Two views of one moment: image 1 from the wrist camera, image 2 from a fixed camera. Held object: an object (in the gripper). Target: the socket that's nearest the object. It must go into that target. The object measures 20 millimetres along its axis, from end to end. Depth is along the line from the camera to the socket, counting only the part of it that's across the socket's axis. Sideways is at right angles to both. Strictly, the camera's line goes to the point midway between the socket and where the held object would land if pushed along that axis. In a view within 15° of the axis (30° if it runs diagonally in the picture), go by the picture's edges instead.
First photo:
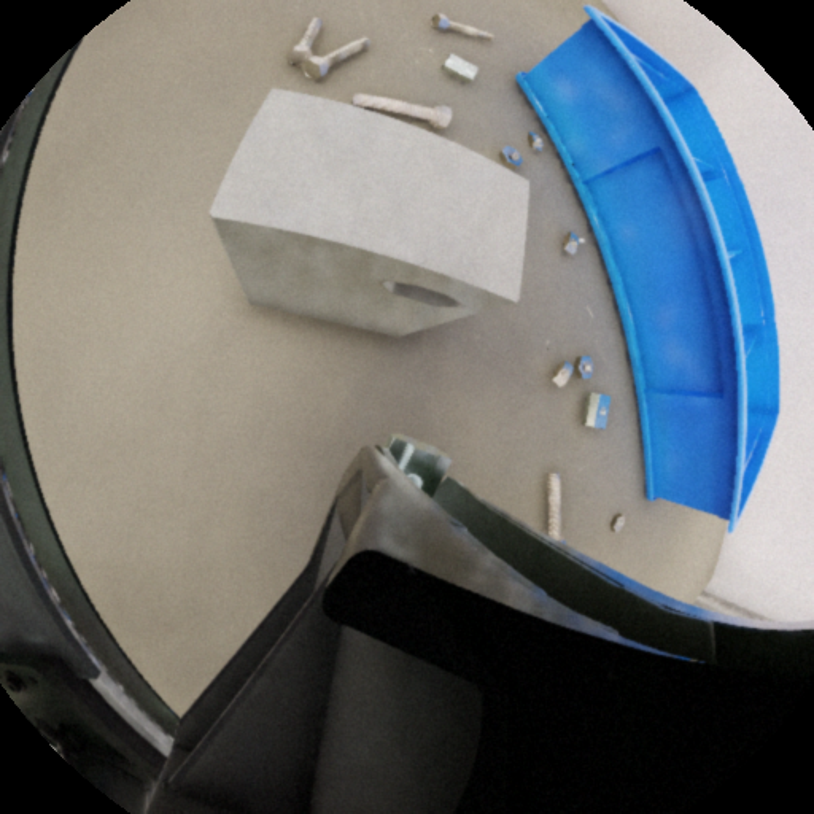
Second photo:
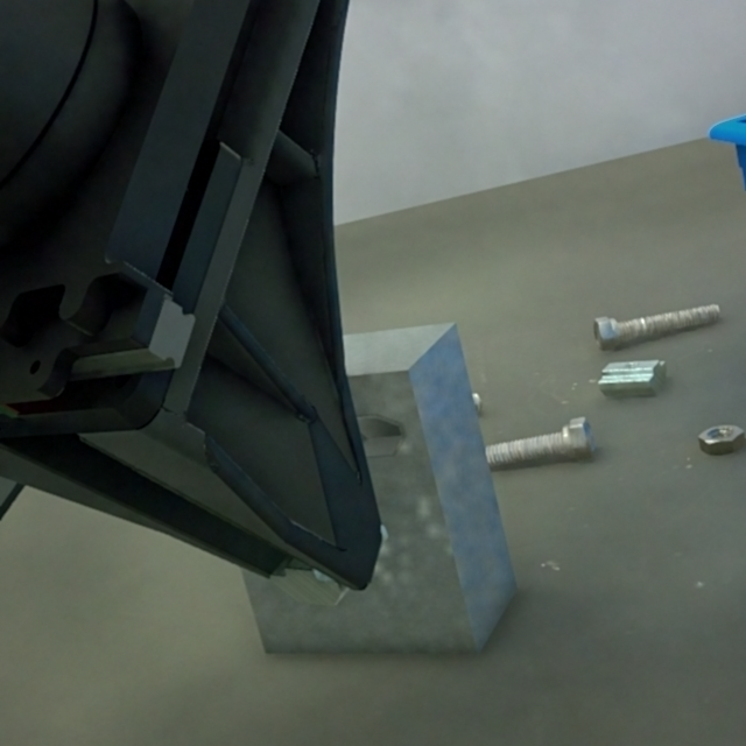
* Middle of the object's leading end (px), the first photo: (421, 445)
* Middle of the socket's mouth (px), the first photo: (422, 295)
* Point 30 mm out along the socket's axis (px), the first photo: (398, 421)
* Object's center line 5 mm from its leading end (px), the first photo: (413, 461)
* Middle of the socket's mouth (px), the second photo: (365, 436)
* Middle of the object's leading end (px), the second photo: (354, 530)
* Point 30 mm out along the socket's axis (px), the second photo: (314, 489)
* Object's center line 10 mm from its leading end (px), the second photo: (330, 558)
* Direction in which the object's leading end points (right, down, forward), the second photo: [0.51, -0.53, 0.68]
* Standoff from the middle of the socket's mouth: 35.9 mm
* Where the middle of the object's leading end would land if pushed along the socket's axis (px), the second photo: (412, 463)
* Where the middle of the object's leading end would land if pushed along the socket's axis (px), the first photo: (446, 312)
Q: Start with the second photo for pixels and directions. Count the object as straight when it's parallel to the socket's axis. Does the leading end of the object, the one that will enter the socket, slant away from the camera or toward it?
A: toward
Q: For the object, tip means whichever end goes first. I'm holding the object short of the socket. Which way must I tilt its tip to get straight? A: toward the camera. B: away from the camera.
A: B
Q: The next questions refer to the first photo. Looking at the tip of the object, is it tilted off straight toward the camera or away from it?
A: Toward
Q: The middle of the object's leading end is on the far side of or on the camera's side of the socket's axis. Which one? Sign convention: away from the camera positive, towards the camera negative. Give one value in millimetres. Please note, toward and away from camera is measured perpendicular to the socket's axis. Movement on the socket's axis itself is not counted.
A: +11.3
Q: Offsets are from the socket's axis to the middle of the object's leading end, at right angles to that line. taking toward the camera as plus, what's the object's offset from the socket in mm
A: -11.3 mm
